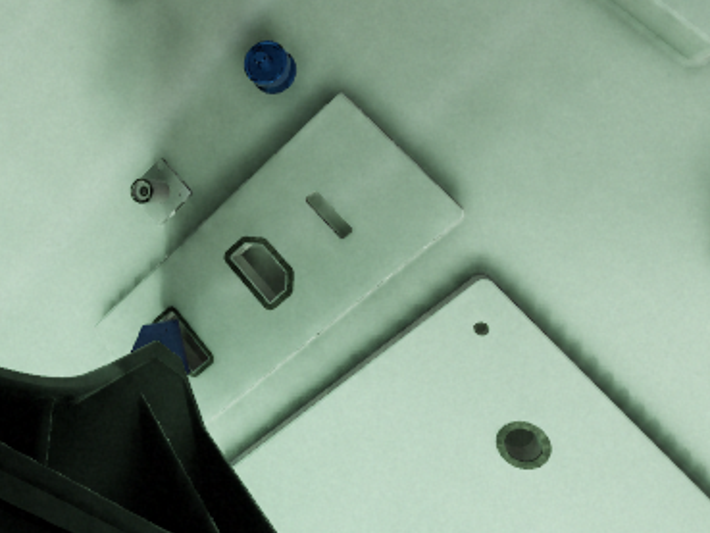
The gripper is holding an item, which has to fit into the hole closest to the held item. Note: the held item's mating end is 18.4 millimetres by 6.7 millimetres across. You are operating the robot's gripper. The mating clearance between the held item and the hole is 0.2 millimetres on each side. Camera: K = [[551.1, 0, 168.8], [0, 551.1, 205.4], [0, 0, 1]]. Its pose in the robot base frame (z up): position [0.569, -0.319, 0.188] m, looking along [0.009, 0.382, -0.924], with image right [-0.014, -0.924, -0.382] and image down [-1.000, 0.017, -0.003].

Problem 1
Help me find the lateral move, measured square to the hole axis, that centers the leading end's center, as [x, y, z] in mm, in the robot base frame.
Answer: [1.6, -2.1, 0.0]
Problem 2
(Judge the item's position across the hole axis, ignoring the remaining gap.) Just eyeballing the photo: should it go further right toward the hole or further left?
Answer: It should go further right.
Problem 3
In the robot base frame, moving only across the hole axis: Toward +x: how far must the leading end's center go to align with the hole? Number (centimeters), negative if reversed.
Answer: 0.2
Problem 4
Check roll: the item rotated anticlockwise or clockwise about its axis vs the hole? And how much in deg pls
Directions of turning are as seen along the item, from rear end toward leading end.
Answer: 30° clockwise
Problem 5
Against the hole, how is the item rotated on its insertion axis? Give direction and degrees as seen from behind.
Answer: Clockwise 30°
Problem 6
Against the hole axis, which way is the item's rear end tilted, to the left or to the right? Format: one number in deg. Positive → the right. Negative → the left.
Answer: 2
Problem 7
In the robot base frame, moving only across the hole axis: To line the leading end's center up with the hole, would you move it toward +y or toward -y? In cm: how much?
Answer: 0.2 cm -y
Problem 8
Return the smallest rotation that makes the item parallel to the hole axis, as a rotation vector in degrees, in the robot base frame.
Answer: [-2, 2, 0]
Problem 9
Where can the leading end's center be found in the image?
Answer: (174, 346)
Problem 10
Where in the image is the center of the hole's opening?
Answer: (181, 341)
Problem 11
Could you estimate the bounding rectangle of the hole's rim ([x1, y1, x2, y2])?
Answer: [157, 312, 207, 371]
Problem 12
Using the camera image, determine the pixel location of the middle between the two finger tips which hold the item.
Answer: (150, 360)
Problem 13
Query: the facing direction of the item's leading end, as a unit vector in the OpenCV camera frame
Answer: [0.34, -0.04, 0.94]
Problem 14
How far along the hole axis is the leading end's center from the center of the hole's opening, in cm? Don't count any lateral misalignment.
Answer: 0.1 cm
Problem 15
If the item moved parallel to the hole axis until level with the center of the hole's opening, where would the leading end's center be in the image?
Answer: (176, 345)
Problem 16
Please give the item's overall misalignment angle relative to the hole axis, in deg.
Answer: 3
